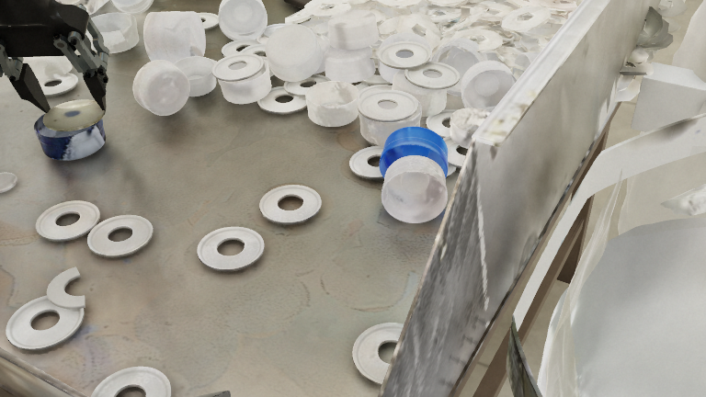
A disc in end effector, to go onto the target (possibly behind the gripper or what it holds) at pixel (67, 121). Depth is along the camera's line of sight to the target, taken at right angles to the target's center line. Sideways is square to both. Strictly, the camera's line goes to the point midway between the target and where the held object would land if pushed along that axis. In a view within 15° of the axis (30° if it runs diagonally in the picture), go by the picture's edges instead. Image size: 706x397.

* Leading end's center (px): [74, 116]
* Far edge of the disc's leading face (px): [70, 103]
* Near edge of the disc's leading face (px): [79, 130]
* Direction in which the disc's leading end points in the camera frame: [0.03, 0.80, 0.59]
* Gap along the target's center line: 1.4 mm
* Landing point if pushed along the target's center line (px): [75, 117]
